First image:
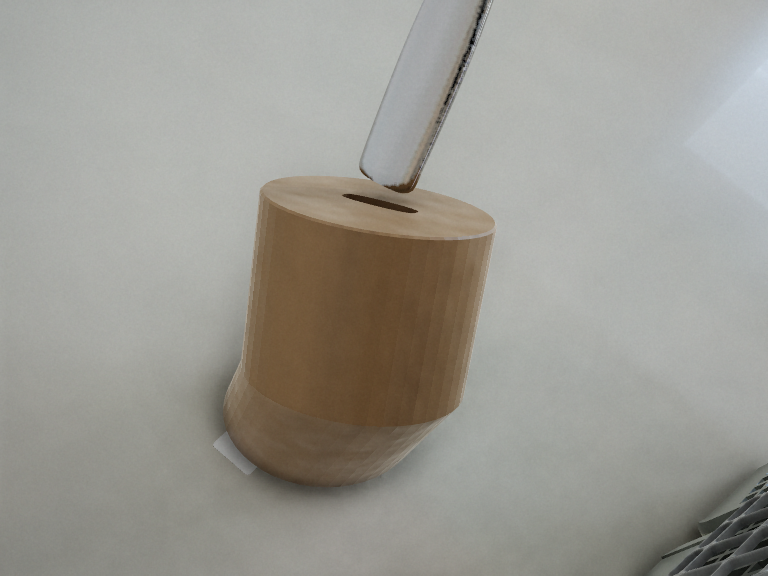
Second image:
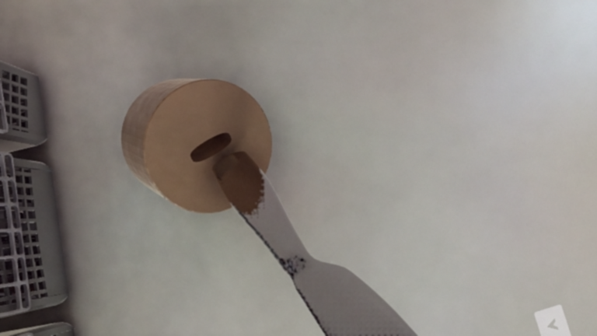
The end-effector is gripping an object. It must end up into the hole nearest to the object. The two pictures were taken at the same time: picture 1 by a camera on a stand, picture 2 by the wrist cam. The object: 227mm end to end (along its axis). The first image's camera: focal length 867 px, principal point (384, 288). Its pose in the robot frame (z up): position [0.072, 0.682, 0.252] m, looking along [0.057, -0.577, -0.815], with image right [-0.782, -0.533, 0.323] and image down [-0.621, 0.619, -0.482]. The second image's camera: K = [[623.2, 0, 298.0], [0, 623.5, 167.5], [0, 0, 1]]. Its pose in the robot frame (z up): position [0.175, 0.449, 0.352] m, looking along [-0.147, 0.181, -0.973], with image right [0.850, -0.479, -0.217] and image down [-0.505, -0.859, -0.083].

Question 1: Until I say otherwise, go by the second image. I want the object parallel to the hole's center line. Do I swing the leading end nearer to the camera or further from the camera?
Nearer
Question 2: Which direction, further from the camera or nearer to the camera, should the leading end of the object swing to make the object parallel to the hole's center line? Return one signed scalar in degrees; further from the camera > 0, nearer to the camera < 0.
-5
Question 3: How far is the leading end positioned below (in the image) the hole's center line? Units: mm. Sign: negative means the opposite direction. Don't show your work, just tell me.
+3.4
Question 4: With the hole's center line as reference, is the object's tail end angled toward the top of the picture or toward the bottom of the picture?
Down
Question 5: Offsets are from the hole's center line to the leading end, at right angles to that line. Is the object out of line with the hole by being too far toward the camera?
No
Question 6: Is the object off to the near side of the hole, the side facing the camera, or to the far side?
far
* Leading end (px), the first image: (382, 184)
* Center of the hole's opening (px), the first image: (379, 203)
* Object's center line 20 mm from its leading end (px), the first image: (410, 117)
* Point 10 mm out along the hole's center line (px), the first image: (385, 167)
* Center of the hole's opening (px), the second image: (211, 147)
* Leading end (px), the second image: (228, 160)
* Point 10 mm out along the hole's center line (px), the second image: (218, 149)
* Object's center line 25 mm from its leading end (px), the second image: (239, 176)
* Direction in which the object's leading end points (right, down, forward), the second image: [-0.31, -0.31, 0.90]
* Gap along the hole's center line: 3.5 mm
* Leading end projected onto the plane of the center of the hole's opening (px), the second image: (225, 159)
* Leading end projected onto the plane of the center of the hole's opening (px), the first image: (381, 196)
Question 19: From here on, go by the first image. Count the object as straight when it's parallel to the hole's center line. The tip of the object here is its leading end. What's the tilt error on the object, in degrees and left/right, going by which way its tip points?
13° left
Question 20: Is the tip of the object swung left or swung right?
It's swung left.
